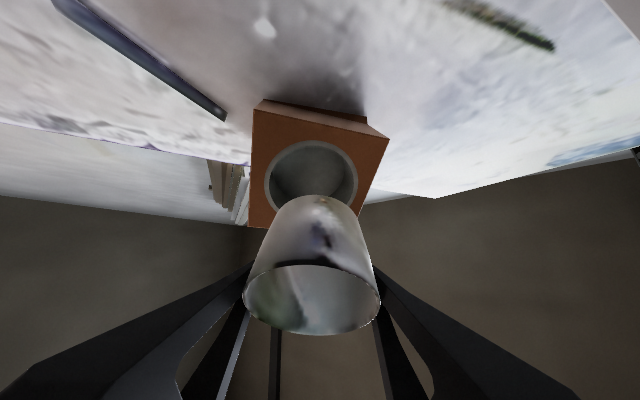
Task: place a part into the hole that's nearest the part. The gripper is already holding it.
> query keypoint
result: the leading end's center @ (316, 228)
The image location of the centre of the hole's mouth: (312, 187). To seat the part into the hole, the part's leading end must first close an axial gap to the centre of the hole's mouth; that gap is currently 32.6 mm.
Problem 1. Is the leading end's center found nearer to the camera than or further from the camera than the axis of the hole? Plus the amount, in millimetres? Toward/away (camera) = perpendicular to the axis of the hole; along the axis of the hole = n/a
further, 13.8 mm
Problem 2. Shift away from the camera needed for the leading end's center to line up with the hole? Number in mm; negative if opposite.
-13.8
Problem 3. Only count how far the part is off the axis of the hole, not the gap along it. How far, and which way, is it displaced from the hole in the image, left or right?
2.5 mm left
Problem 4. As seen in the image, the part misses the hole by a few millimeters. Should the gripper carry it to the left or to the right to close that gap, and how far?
To the right, 2.5 mm
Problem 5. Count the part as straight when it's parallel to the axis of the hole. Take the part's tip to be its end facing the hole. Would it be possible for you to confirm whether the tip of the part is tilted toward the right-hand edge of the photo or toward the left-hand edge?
It is tilted toward the right-hand edge.
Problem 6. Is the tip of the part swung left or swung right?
It's swung right.
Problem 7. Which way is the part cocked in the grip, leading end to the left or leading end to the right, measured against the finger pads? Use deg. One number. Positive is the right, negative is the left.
0
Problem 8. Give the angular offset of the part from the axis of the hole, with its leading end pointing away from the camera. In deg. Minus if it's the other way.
-1
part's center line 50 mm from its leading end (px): (312, 301)
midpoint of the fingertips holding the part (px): (313, 271)
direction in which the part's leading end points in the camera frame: [0.03, -0.58, 0.82]
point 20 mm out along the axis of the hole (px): (315, 201)
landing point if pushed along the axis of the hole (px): (312, 202)
